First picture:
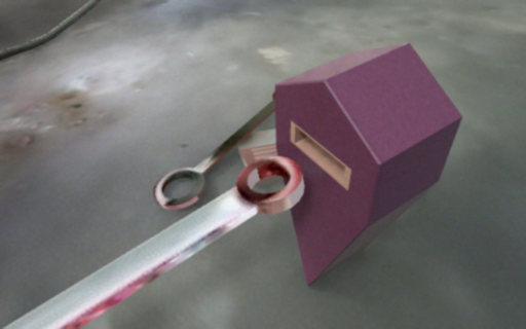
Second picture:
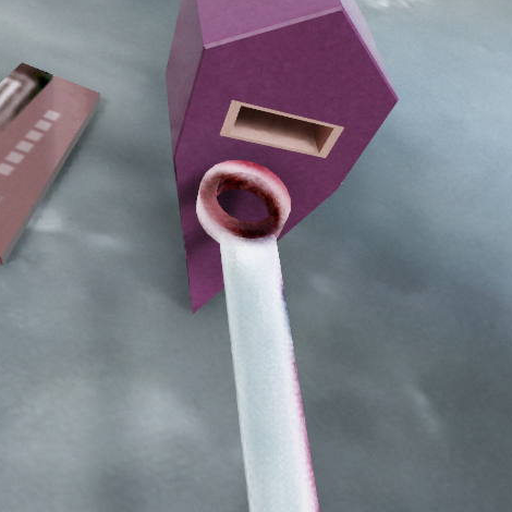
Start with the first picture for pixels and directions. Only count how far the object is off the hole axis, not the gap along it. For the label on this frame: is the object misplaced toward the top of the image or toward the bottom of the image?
Bottom
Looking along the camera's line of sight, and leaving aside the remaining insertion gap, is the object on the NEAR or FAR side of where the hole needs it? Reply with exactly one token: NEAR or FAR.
FAR
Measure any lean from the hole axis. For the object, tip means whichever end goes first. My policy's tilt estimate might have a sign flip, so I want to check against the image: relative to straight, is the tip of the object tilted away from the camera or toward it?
The tip is tilted toward the camera.
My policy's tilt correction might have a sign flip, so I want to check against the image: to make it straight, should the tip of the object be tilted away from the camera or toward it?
The tip should be tilted away from the camera.
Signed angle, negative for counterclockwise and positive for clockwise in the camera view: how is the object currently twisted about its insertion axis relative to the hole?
-7.9°
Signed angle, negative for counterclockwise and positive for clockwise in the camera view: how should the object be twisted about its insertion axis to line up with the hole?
7.9°
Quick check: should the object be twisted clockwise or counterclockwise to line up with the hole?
clockwise
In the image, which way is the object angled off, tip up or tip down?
Tip up
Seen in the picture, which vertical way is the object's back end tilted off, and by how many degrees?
Down, 4.2°
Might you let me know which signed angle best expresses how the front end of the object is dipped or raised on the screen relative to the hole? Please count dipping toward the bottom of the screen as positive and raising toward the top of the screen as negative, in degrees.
-4.2°
